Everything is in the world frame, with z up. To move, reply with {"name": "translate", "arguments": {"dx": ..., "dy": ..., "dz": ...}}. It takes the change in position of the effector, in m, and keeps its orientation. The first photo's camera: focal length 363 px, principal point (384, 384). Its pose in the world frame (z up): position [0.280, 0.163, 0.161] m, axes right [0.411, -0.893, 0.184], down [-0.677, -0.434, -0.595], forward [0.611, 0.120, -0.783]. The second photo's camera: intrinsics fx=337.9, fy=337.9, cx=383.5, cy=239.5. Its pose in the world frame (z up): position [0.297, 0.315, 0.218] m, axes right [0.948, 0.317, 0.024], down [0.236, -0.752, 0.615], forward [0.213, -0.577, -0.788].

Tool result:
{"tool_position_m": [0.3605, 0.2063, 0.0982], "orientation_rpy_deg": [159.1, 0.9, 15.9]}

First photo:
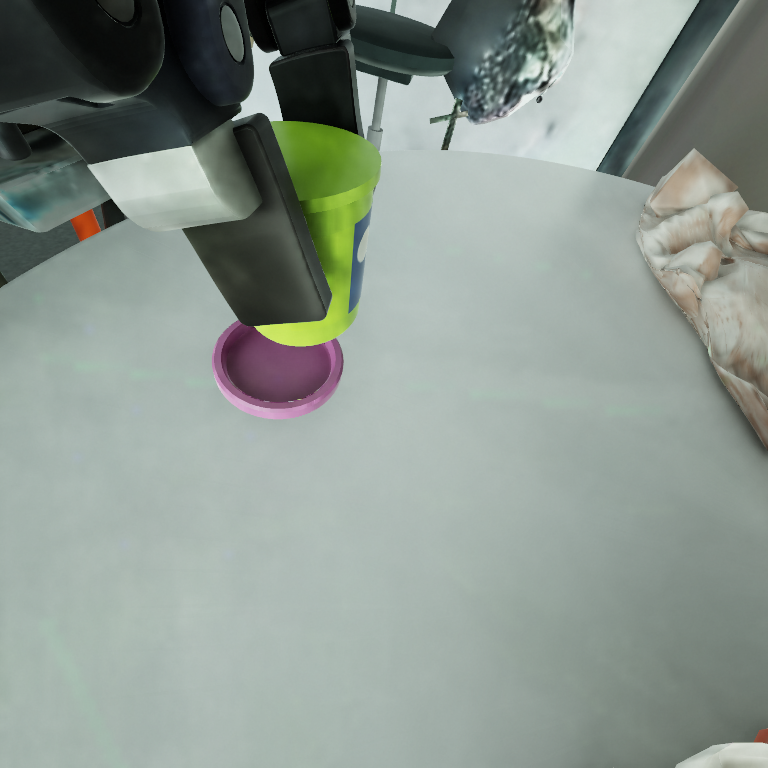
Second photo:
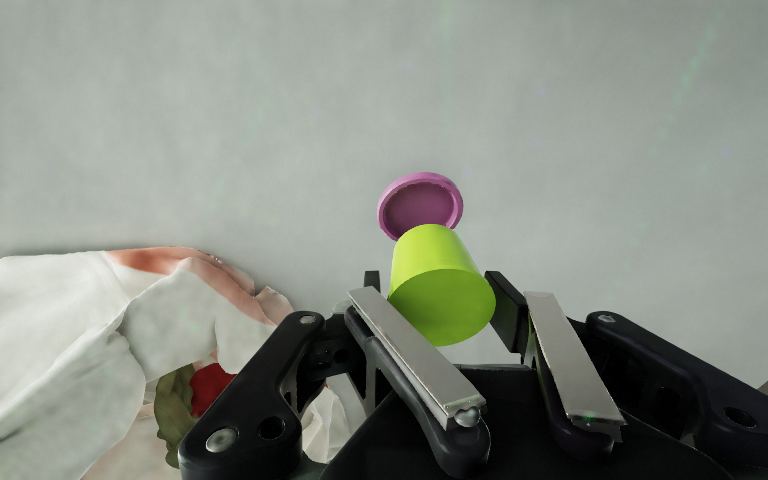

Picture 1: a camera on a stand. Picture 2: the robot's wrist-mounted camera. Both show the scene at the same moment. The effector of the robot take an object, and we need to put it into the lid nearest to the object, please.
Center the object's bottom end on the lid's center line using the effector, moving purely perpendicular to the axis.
{"name": "translate", "arguments": {"dx": -0.0051, "dy": 0.0078, "dz": 0.0000}}
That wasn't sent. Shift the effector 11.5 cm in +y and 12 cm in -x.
{"name": "translate", "arguments": {"dx": -0.1200, "dy": 0.1150, "dz": 0.0000}}
